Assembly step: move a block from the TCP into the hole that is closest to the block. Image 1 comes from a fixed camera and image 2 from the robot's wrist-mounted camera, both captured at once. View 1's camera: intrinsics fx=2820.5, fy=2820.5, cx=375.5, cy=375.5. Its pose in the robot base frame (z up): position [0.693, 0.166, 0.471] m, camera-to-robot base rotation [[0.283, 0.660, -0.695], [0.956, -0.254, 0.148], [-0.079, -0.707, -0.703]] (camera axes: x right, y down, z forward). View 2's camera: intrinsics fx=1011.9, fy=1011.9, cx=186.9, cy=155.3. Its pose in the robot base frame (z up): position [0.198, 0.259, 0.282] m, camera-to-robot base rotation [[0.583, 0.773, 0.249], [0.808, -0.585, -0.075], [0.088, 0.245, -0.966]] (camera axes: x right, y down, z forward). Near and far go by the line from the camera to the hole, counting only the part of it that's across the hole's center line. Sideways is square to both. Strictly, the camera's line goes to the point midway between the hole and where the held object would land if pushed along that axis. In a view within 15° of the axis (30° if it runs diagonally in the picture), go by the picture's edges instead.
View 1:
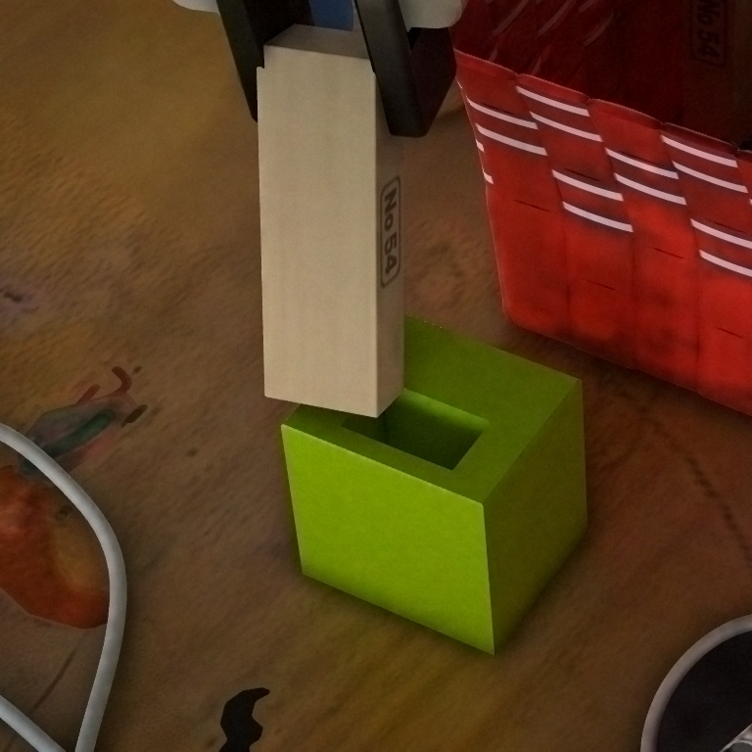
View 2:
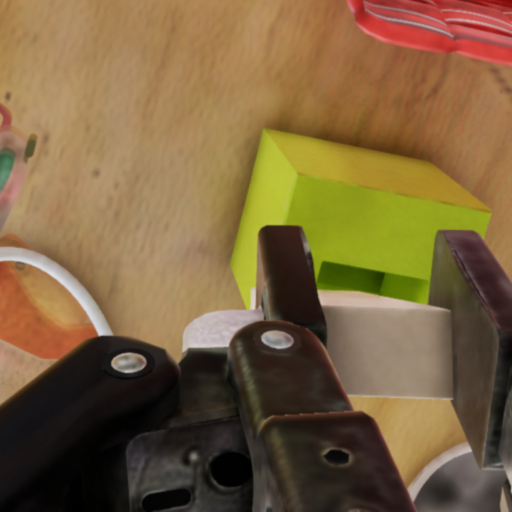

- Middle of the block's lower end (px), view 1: (334, 394)
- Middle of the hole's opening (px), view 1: (415, 423)
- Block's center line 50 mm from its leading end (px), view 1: (331, 161)
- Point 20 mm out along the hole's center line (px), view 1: (408, 352)
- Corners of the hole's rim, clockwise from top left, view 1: (379, 378), (491, 421), (452, 470), (339, 426)
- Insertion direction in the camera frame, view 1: [0.08, 0.71, 0.70]
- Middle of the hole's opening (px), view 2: (367, 300)
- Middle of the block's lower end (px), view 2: (304, 319)
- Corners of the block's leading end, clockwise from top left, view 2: (250, 286), (359, 291), (357, 351), (248, 347)
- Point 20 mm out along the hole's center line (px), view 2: (392, 336)
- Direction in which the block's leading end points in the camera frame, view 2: [-0.04, 0.09, 0.99]
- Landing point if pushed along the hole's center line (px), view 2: (299, 309)
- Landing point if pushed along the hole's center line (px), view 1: (337, 414)

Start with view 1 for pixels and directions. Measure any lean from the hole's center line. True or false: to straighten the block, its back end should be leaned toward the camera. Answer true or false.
true

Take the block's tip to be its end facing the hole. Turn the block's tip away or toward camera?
away

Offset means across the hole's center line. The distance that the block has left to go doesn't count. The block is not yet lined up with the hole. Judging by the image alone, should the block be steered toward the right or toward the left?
Toward the right

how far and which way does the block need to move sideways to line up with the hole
15.5 mm right

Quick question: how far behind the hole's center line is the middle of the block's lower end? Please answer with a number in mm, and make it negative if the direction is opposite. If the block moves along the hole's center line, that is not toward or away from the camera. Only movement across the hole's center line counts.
+5.1

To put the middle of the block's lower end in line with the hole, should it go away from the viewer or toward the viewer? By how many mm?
Toward, 5.1 mm

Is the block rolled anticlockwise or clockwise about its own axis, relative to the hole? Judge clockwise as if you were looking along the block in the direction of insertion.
Anticlockwise

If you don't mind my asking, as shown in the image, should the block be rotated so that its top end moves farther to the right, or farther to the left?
Its top end should move 5° farther to the left.

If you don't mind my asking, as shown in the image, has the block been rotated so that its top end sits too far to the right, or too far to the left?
Its top end sits 5° too far to the right.

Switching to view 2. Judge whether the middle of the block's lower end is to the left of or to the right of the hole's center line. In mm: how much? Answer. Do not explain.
Left, 14.8 mm

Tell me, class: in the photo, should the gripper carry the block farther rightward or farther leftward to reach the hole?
It should carry it farther rightward.
